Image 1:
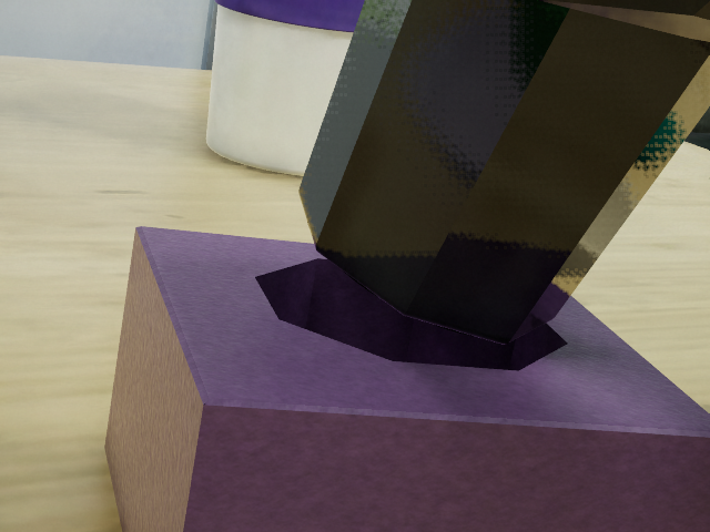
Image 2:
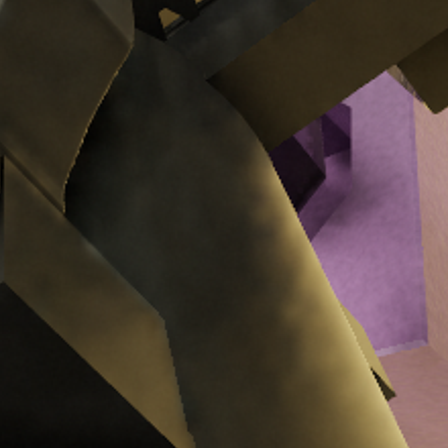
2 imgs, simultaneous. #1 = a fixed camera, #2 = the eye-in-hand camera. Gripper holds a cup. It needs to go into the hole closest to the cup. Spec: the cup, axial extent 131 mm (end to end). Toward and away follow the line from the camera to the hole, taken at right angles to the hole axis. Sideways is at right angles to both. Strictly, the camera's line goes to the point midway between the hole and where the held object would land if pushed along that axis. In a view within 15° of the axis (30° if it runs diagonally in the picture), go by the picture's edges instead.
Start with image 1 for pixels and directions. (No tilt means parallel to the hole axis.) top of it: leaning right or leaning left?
right

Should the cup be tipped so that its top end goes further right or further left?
left

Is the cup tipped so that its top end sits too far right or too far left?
right

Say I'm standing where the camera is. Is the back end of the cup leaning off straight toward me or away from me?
Toward

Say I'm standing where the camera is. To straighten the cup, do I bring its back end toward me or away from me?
Away
